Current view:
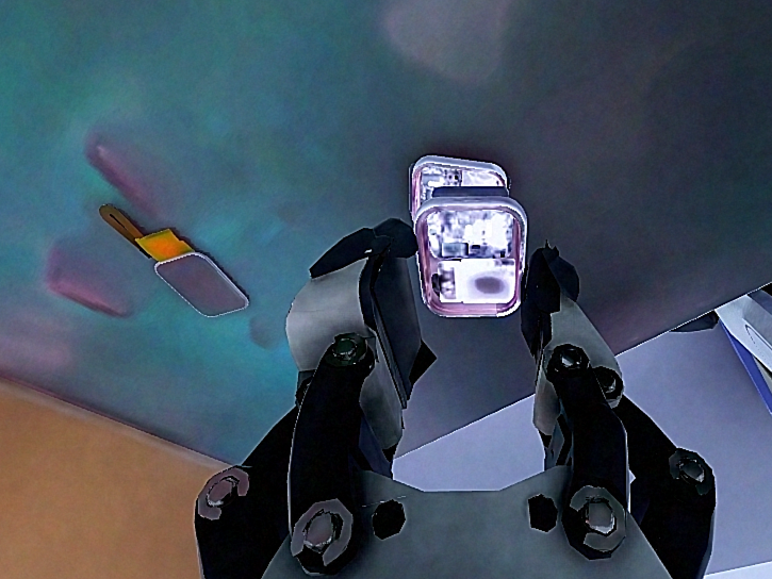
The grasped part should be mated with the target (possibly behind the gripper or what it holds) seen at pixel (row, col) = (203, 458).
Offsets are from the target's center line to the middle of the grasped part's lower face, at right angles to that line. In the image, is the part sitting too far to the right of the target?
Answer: Yes

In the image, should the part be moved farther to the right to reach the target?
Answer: No

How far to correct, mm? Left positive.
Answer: 8 mm

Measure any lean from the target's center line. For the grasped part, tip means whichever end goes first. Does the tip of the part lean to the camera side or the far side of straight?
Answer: It leans to the far side, by 5°.

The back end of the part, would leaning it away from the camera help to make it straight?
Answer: Yes

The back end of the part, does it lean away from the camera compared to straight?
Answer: No

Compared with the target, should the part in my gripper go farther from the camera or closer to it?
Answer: It should go farther from the camera.

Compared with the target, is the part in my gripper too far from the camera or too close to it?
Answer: It's too close to the camera.

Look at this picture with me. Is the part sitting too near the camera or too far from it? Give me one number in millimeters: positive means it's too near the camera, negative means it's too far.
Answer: +4 mm
